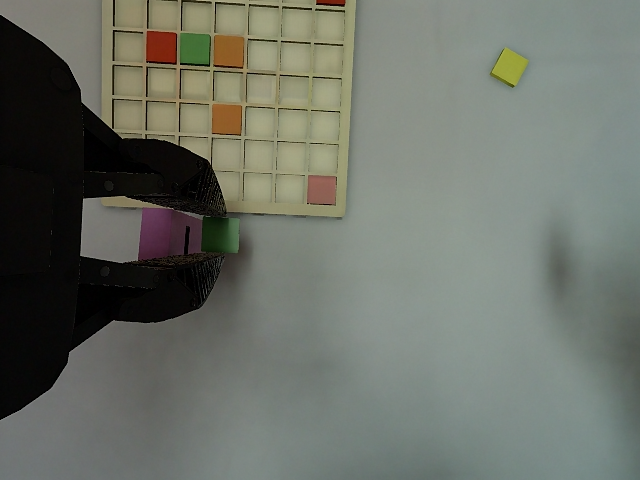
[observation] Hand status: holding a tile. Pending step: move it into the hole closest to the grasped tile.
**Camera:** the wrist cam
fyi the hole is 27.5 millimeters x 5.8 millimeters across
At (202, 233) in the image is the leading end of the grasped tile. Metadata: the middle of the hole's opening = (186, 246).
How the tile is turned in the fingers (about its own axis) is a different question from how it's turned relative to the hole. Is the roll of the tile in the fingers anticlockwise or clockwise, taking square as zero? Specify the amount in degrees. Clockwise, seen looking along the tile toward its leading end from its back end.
1 deg anticlockwise
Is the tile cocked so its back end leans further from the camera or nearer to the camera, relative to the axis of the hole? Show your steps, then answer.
If it were straight, the tile would be seen about 68° from end-on
It's seen about 76° from end-on
Its back end leans 76 - 68 = 8° further from the camera, so its leading end points nearer to the camera
Answer: Further
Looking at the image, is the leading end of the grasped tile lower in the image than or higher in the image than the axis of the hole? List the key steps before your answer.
Leading end at (202, 233), hole at (186, 246)
Gap along the axis ≈ 13.3 mm
Pushed straight in, it lands at (183, 233)
Its miss has a component of 13.2 px toward the top of the picture
Scale that way ≈ 1.37 px/mm
Offset = 13.2 / 1.37 = 9.6 mm
Answer: Higher
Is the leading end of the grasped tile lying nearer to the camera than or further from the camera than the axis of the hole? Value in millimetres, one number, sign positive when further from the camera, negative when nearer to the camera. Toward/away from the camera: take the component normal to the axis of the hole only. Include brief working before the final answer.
Leading end at (202, 233), hole at (186, 246)
Gap along the axis ≈ 13.3 mm
Pushed straight in, it lands at (183, 233)
Its miss has a component of 3.3 px nearer to the camera
Scale that way ≈ 0.64 px/mm
Offset = 3.3 / 0.64 = 5.2 mm
Answer: -5.2
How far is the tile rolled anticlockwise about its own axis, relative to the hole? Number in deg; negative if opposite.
+5
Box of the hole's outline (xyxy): [183, 227, 189, 265]
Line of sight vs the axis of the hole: 65 deg
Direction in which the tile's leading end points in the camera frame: [-0.99, -0.05, -0.16]
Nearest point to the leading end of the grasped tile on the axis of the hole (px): (204, 247)
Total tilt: 8 deg
